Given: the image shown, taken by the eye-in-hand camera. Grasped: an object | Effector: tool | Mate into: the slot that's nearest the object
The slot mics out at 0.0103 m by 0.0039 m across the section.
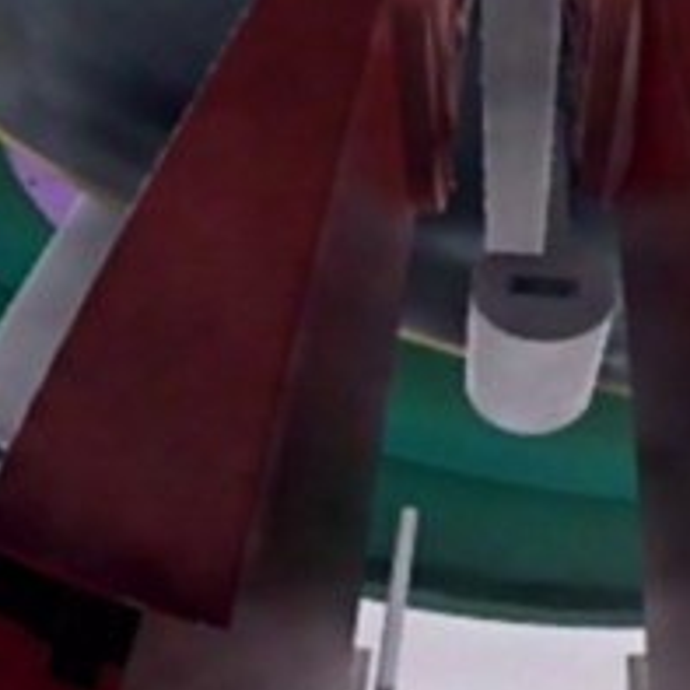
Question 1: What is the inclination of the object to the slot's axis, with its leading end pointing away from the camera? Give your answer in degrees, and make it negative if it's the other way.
2

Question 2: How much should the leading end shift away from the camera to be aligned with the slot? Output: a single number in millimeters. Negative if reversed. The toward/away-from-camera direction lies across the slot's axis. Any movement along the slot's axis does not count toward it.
2.9

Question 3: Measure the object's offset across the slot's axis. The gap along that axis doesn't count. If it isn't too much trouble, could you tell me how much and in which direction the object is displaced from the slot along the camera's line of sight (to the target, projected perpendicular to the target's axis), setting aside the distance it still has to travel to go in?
2.9 mm toward the camera

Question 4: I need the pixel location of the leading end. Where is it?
(514, 247)

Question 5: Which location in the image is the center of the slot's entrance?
(543, 286)

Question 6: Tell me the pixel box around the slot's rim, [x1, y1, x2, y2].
[511, 275, 575, 297]

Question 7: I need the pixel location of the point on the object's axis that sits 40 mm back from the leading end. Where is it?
(523, 33)

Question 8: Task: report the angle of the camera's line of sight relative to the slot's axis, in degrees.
39°

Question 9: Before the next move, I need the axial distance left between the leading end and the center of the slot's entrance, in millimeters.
12.6 mm

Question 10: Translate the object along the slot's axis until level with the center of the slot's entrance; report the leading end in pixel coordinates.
(510, 296)

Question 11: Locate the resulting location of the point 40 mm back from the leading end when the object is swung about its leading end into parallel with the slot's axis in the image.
(533, 28)
